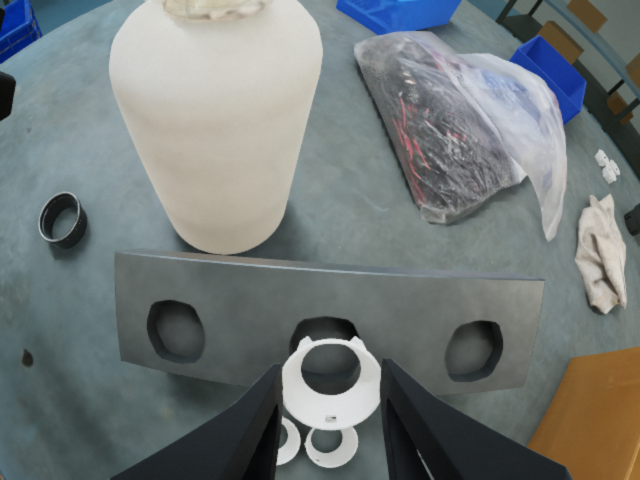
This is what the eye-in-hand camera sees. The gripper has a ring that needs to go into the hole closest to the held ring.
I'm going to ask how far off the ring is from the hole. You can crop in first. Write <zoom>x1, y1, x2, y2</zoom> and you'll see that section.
<zoom>260, 270, 410, 420</zoom>
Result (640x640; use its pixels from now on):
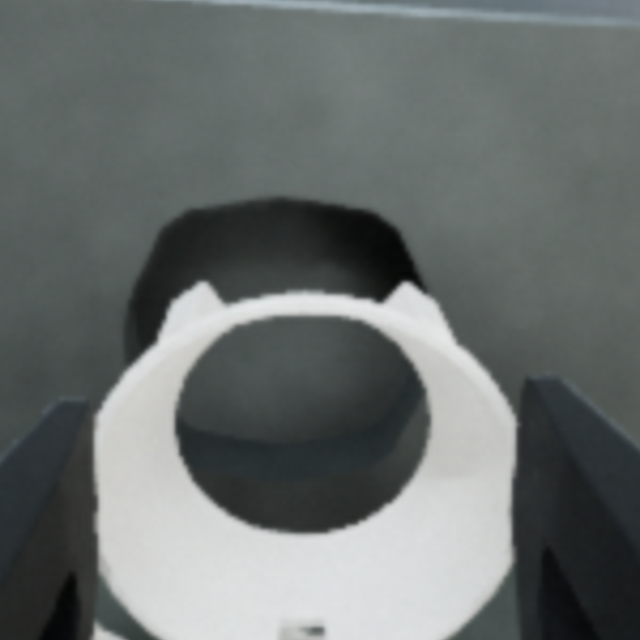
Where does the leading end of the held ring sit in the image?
x=302, y=425
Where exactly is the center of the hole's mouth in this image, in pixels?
x=279, y=345
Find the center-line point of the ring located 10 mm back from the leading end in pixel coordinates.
x=304, y=469
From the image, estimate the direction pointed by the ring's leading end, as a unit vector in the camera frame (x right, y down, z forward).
[0.02, -0.01, 1.00]
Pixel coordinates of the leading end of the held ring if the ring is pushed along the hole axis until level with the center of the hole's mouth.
x=301, y=344
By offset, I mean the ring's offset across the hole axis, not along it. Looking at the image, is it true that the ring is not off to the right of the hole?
No
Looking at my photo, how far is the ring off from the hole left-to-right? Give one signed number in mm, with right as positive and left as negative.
+2.5 mm
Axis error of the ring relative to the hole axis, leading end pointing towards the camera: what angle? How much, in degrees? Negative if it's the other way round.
-2
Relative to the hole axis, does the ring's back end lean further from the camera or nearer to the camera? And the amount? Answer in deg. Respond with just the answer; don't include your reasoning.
Nearer, 2°
